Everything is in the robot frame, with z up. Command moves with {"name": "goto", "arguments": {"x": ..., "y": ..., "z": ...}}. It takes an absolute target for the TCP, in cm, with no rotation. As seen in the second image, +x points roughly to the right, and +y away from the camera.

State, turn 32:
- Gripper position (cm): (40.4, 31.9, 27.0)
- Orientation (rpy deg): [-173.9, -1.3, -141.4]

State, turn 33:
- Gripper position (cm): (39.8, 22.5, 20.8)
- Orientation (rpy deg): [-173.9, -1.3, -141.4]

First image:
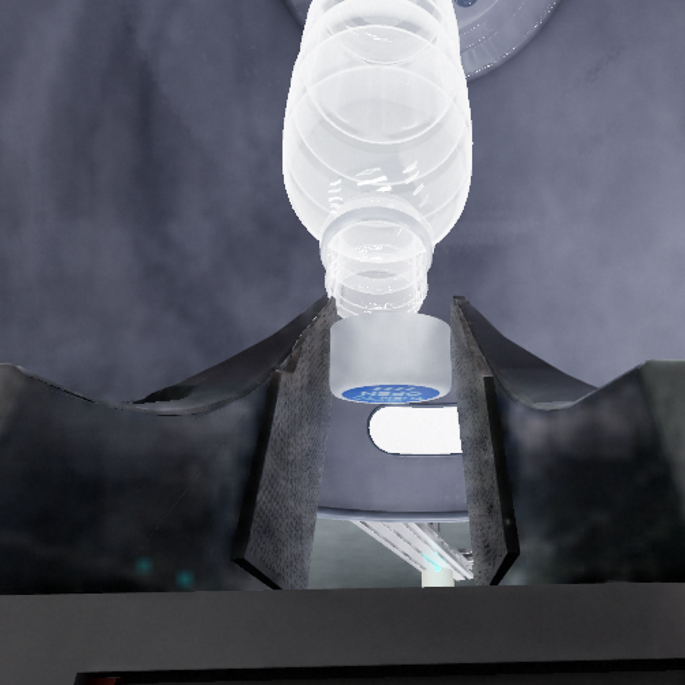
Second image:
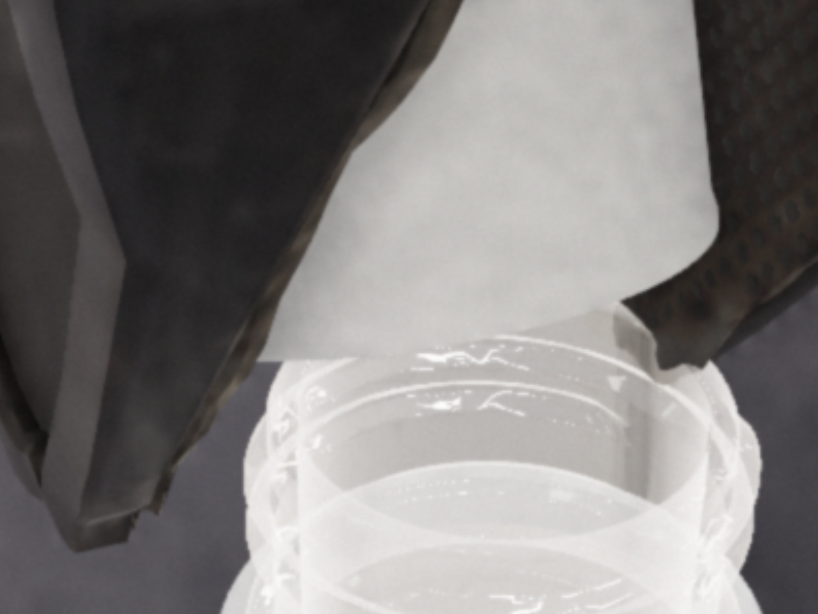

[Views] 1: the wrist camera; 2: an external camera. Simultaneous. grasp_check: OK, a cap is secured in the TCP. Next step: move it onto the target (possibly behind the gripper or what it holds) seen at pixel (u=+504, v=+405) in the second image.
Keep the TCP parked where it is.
{"name": "goto", "arguments": {"x": 39.8, "y": 22.5, "z": 20.8}}
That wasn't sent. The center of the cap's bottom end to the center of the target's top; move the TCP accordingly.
{"name": "goto", "arguments": {"x": 40.3, "y": 22.4, "z": 20.0}}
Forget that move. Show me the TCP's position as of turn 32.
(40.4, 31.9, 27.0)
